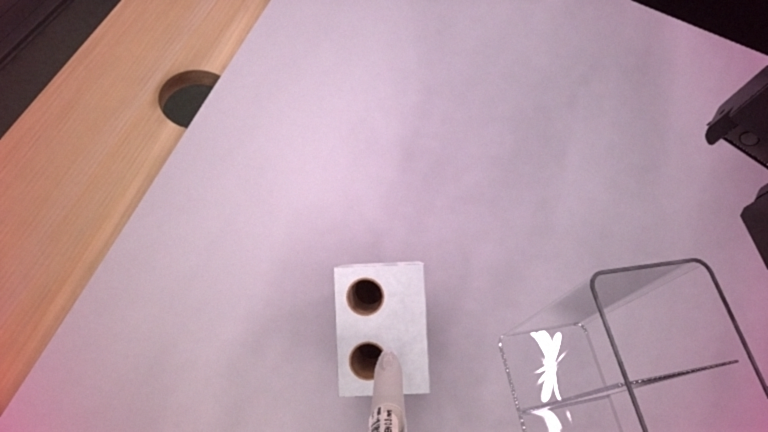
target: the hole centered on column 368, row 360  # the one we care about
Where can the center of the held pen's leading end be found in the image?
[388, 350]
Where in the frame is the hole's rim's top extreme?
[368, 343]
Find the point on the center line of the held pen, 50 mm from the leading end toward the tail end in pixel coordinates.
[388, 410]
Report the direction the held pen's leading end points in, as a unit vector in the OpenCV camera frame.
[0.01, -0.11, 0.99]
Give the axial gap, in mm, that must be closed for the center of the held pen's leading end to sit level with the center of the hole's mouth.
Hard to tell from nearly end-on: probably 1 to 25 mm. A side view would settle it.
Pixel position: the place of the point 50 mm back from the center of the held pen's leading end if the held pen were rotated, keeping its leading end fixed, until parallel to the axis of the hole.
[386, 381]
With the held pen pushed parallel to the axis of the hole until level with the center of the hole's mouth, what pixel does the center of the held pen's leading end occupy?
[389, 347]
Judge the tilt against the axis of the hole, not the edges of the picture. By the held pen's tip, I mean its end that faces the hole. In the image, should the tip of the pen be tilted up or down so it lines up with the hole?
down
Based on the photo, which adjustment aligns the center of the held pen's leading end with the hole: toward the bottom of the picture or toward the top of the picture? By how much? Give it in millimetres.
Down, 5.5 mm
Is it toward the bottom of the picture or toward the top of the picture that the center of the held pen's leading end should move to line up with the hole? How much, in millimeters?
Down, 5.5 mm
